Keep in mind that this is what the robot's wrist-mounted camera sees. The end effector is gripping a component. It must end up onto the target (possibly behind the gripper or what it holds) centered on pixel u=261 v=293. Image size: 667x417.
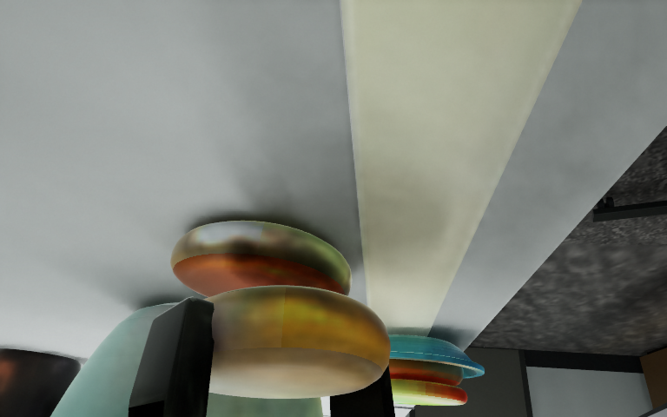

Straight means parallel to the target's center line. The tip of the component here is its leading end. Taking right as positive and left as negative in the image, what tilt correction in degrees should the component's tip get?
5.0°
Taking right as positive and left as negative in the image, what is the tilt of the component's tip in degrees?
-5.0°
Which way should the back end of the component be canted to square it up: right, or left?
It should be canted left.
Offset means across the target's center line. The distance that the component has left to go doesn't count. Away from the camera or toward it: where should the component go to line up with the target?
Away from it
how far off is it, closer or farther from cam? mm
closer, 24.2 mm
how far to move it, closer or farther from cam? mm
farther, 24.2 mm
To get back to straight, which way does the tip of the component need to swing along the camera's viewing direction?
Toward the camera
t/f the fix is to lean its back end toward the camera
false
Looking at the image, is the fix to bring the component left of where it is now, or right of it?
The fix is to bring it left.
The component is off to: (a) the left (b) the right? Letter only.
b
